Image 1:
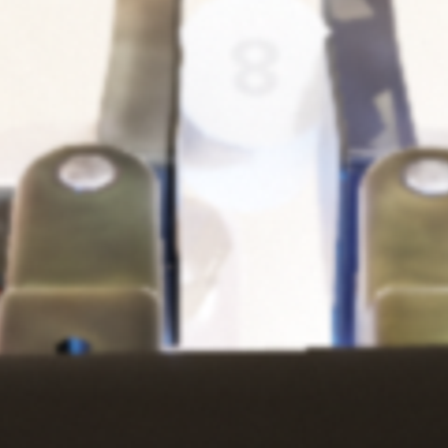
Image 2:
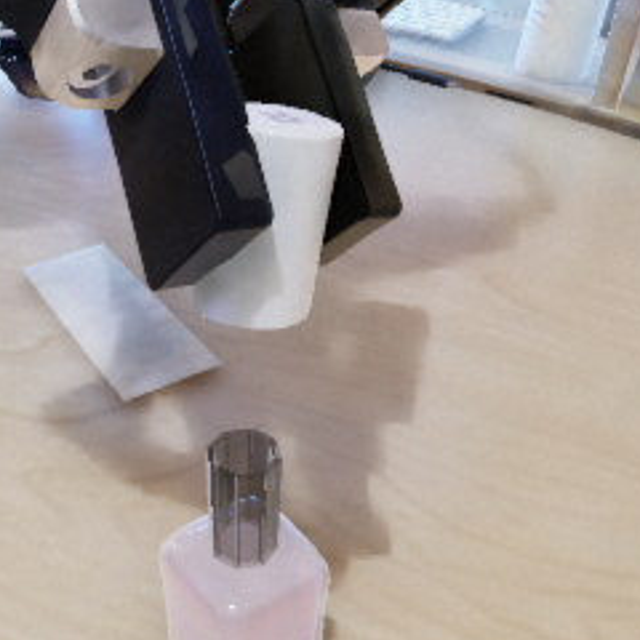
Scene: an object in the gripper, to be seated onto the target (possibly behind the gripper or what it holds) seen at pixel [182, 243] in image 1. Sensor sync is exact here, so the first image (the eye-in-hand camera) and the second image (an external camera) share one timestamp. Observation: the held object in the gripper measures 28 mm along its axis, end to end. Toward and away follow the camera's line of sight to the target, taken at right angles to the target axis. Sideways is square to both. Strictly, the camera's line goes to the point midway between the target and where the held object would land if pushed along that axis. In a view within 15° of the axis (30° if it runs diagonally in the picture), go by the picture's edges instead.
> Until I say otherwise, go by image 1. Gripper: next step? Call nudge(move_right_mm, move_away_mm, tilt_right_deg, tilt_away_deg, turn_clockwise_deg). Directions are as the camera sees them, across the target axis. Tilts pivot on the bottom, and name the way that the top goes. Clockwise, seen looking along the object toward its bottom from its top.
nudge(-0.5, -4.8, 6, 7, 0)
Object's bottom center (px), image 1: [248, 136]
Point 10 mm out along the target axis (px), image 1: [193, 224]
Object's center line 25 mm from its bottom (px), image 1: [254, 74]
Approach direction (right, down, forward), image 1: [-0.17, 0.31, 0.94]
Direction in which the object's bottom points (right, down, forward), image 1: [-0.02, 0.25, 0.97]
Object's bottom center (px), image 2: [248, 302]
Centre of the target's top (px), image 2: [243, 453]
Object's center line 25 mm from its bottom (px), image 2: [277, 134]
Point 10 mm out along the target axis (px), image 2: [244, 409]
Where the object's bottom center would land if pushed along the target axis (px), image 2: [243, 472]
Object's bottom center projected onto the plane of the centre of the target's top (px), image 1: [203, 215]
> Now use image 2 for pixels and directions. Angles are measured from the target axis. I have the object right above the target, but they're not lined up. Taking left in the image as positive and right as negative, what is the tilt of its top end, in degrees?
-5°
